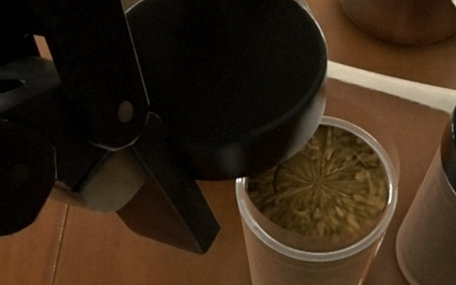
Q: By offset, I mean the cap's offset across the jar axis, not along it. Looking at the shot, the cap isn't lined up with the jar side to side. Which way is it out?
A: Left
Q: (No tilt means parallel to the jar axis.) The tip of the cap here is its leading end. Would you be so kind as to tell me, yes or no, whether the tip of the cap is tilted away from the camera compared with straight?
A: No
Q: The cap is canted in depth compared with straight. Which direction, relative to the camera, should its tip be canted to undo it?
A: Away from the camera
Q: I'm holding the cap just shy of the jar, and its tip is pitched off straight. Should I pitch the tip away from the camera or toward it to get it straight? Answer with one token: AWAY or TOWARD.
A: AWAY
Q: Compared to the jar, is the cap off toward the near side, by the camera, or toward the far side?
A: Toward the far side, 5.8 mm.
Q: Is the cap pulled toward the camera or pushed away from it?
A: pushed
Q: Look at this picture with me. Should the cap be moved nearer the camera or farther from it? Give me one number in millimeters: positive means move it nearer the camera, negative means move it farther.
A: +5.8 mm
